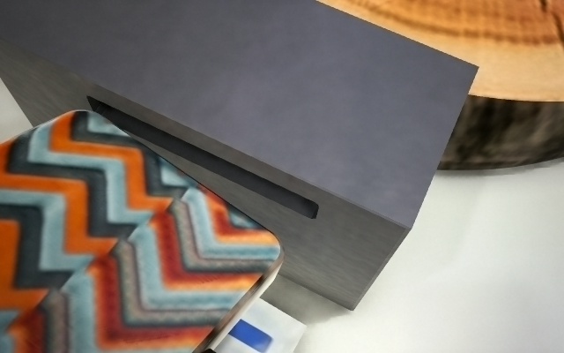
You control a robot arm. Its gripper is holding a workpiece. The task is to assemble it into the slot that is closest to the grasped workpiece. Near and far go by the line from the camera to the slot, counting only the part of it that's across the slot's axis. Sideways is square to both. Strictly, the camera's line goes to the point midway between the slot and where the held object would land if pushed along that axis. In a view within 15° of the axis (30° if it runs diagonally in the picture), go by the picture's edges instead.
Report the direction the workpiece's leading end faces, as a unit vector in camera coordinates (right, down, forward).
[0.49, -0.44, 0.75]

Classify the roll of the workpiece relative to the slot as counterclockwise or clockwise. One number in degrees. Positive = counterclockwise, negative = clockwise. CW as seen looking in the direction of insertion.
-2.0

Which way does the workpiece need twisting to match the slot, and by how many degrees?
Counterclockwise, 2.0°

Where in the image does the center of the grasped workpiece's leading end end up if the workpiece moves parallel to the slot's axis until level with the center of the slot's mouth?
(198, 156)

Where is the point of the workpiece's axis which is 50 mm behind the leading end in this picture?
(49, 277)

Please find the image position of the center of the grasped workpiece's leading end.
(181, 183)

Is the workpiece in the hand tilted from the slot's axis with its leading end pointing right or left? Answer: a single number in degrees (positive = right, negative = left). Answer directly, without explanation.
16.1

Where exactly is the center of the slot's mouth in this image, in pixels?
(199, 157)

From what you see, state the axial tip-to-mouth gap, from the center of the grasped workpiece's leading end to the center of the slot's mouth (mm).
10.6 mm

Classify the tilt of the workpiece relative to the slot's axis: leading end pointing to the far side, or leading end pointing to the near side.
Far side
